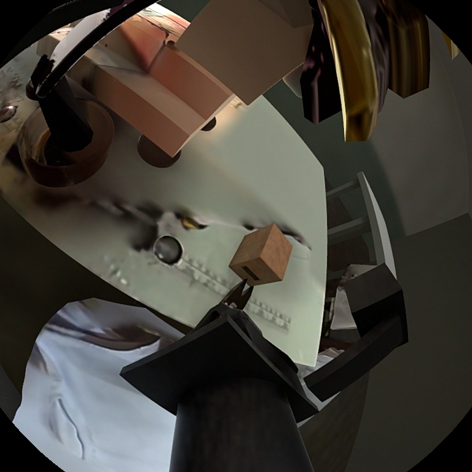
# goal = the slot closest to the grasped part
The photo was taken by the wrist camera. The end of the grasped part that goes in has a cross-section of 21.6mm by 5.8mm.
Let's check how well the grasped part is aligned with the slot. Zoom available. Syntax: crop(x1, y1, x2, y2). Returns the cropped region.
crop(200, 250, 300, 350)
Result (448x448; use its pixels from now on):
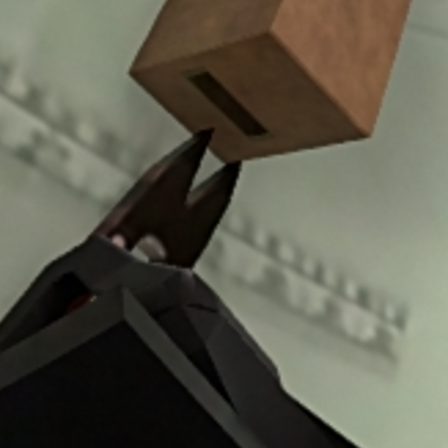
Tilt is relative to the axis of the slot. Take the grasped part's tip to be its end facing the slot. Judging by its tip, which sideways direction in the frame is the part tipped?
Right
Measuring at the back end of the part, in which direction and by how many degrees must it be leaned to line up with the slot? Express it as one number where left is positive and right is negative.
-11°
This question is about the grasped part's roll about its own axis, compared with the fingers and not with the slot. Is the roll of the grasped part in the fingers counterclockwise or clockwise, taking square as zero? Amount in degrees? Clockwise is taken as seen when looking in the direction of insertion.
Counterclockwise, 2 degrees
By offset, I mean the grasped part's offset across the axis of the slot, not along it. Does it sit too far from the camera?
Yes.
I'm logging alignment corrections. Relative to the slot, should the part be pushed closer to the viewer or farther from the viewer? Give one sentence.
It should be pushed closer to the viewer.
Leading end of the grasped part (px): (222, 145)
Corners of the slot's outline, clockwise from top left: (186, 77), (207, 71), (269, 133), (248, 137)
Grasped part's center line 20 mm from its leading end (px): (177, 205)
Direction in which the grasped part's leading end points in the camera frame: [0.54, -0.55, 0.64]
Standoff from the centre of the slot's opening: 2.8 mm
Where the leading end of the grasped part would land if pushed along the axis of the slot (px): (226, 135)
